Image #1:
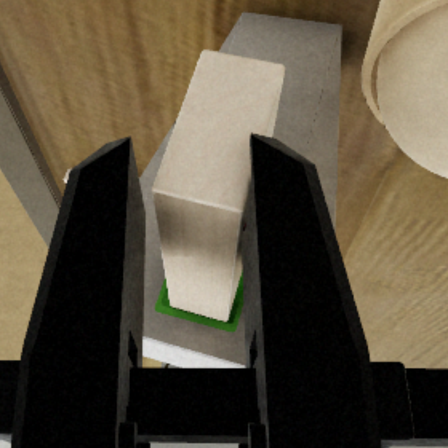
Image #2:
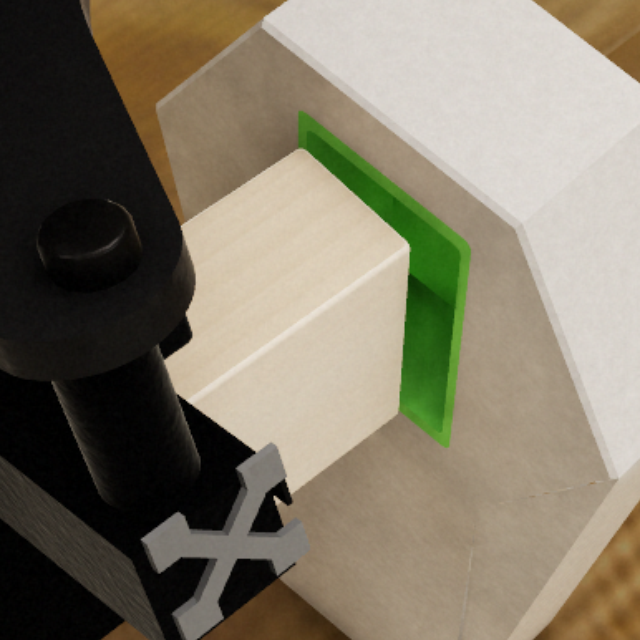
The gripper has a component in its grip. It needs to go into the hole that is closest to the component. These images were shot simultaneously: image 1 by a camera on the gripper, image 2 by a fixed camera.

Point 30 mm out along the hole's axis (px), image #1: (208, 198)
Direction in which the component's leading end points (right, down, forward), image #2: [0.65, -0.58, 0.48]
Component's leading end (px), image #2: (354, 285)
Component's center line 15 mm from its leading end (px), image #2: (234, 369)
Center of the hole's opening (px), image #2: (378, 290)

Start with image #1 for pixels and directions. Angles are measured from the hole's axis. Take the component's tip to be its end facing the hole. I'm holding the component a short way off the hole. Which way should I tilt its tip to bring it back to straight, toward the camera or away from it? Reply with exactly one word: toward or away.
toward

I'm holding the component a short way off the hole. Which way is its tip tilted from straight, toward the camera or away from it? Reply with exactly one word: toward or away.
away
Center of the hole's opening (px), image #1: (214, 255)
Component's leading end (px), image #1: (214, 261)

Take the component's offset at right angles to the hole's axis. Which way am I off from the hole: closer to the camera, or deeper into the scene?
Closer to the camera.

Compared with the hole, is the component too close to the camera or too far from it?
Too close

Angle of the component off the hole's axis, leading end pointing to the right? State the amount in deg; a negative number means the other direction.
-3
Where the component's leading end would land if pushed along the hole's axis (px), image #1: (214, 265)

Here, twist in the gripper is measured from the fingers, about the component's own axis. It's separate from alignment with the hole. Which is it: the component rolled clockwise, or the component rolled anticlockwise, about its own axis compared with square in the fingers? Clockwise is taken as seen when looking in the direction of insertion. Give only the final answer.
Clockwise
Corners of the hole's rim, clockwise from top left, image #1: (198, 193), (267, 208), (232, 324), (160, 304)
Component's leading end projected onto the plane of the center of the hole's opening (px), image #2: (373, 269)
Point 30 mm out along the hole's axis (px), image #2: (153, 479)

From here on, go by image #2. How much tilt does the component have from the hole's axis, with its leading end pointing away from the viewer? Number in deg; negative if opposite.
-1

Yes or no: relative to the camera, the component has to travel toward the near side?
No

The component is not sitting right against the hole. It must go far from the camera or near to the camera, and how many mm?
Far from the camera, by 2 mm.

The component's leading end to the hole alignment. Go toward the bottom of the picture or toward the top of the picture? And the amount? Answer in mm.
2 mm down
